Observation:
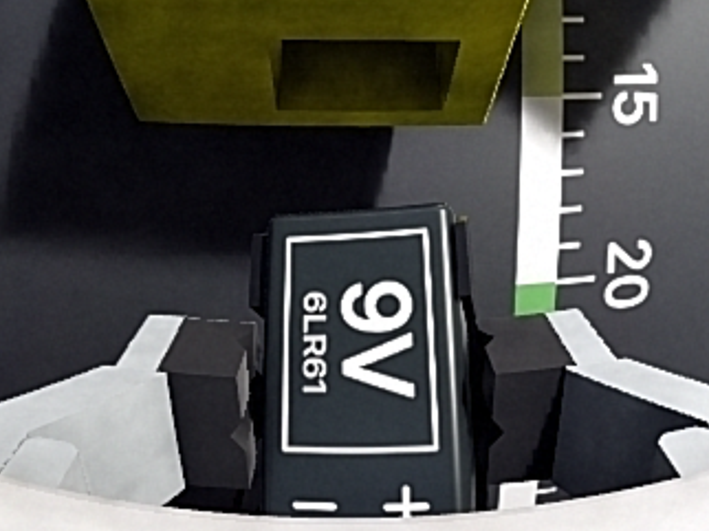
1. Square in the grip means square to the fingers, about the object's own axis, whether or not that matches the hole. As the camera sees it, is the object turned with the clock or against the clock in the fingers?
against
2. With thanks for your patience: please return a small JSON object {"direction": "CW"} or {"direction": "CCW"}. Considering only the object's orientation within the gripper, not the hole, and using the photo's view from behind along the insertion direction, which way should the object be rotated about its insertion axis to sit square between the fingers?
{"direction": "CW"}
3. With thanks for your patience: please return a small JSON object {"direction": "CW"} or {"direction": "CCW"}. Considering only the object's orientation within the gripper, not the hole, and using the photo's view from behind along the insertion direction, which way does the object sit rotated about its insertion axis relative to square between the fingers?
{"direction": "CCW"}
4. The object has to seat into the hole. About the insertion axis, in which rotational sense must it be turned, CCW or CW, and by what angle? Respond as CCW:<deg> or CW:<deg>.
CW:13
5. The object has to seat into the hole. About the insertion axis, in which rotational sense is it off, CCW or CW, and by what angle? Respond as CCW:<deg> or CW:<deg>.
CCW:13
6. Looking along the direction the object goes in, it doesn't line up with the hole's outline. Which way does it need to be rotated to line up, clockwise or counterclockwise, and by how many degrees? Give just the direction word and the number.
clockwise 13
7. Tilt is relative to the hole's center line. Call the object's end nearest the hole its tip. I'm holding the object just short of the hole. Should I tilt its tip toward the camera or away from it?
Away from the camera.
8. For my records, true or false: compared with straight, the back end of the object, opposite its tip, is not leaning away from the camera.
False
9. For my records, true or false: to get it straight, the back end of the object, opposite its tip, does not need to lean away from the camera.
True
